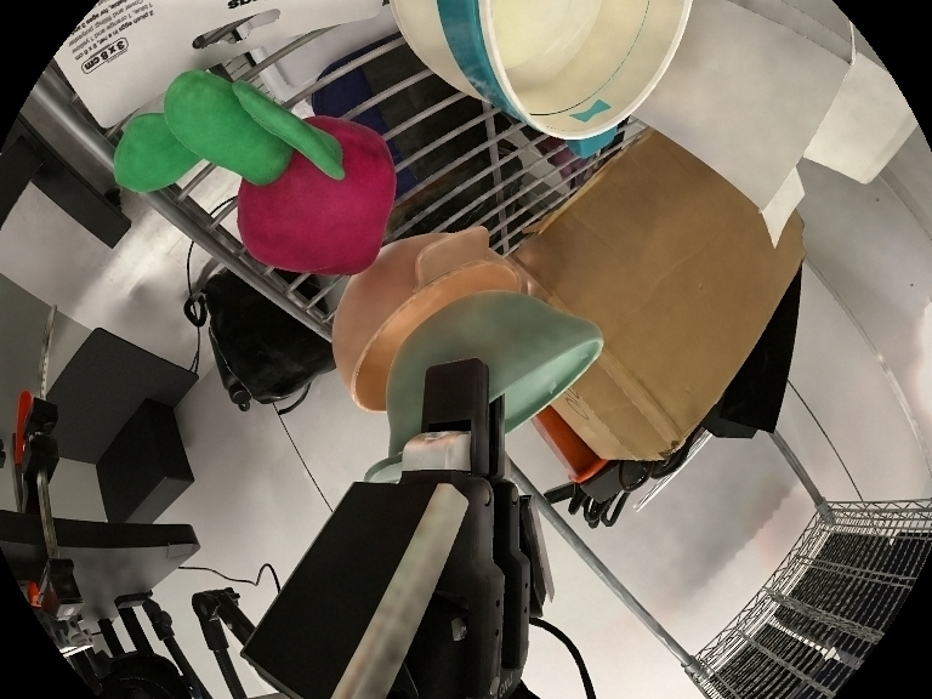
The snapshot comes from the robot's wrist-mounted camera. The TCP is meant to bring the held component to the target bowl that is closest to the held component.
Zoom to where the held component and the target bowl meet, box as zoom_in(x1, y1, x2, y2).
zoom_in(260, 140, 620, 500)
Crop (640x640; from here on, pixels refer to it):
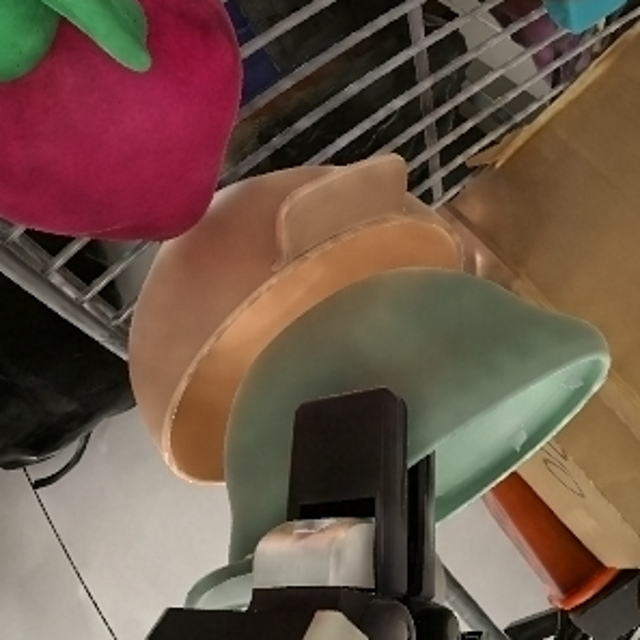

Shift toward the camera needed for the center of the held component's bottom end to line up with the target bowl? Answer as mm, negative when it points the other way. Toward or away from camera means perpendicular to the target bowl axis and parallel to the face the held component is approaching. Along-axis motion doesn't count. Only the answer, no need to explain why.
-11

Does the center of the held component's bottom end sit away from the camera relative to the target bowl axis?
No

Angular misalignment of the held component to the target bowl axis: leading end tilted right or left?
Right

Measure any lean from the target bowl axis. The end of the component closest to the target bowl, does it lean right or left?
It leans right.
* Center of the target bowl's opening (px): (327, 365)
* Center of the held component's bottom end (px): (345, 357)
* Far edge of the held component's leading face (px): (372, 391)
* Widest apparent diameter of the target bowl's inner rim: 354 px
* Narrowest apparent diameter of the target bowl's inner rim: 148 px
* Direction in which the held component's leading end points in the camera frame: [-0.54, -0.76, 0.36]
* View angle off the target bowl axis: 67°
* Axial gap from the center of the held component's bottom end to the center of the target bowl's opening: 7 mm
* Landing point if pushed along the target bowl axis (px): (332, 342)
